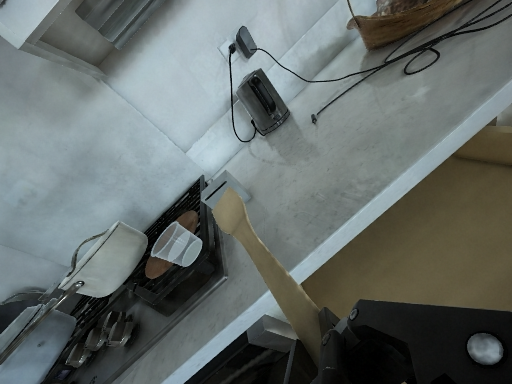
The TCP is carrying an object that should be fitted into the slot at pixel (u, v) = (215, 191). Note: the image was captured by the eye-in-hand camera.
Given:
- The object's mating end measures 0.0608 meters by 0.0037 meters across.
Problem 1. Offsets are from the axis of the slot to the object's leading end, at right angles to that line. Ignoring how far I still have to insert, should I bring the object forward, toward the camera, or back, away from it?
I should bring it back.
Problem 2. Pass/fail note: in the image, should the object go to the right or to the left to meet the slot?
To the left
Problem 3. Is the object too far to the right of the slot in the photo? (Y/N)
Y
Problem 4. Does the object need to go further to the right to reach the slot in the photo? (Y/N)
N
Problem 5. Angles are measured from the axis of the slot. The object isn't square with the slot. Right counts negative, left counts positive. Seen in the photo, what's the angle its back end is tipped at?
-13°
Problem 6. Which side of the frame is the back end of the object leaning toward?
Right
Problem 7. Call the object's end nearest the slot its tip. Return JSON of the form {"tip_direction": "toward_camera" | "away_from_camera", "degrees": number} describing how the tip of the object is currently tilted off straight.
{"tip_direction": "away_from_camera", "degrees": 5}
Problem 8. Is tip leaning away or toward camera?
away
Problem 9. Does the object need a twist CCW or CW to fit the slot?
It needs a 9° twist CW.
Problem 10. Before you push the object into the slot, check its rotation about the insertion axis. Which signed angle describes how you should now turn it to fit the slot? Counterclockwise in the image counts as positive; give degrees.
-9°
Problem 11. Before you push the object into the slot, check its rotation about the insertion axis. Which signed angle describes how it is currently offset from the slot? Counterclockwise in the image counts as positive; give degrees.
+9°
